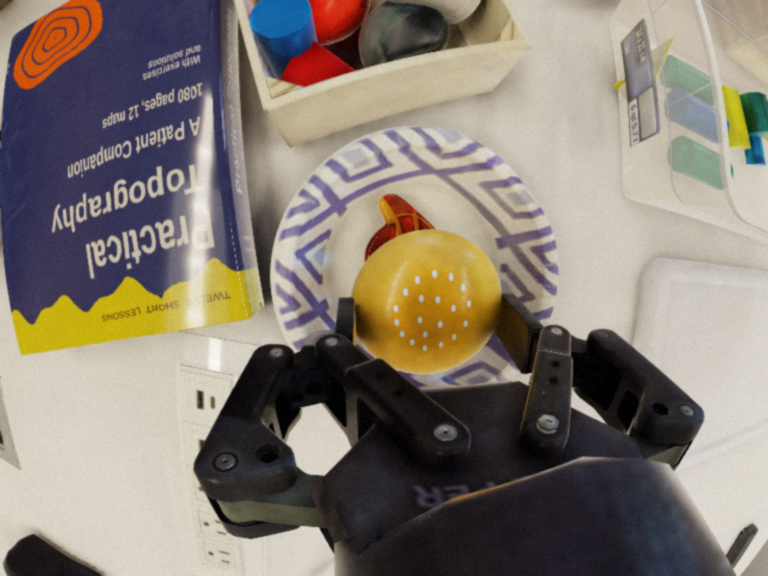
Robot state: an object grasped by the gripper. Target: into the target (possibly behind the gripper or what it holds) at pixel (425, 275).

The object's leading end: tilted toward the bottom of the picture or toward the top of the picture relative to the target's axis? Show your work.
Leading end at [427, 304]
10 mm back along its center line: [431, 313]
If it were straight, that would be at [431, 308]
The difference has a component of 4.8 px toward the bottom of the picture
At about 2.21 px/mm, that's 4.8 / 2.21 = 2.2 mm
Its tail end leans asin(2.2 / 10) = 13° that way, so its leading end points toward the top of the picture
So: Up
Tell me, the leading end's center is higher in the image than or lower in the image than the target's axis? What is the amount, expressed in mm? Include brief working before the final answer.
Leading end at [427, 304], target at [425, 275]
Gap along the axis ≈ 8.7 mm
Pushed straight in, it lands at [424, 302]
Its miss has a component of 26.9 px toward the bottom of the picture
Scale that way ≈ 2.02 px/mm
Offset = 26.9 / 2.02 = 13.3 mm
So: Lower, 13.3 mm
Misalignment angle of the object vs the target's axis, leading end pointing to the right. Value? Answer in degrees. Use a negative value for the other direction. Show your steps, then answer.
Leading end at [427, 304]
10 mm back along its center line: [431, 313]
If it were straight, that would be at [431, 308]
The difference has a component of 0.1 px to the right
At about 2.2 px/mm, that's 0.1 / 2.2 = 0.0 mm
Its tail end leans asin(0.0 / 10) = 0° that way
So: 0
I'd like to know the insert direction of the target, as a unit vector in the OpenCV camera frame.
[-0.07, -0.12, 0.99]
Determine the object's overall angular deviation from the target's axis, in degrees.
13°
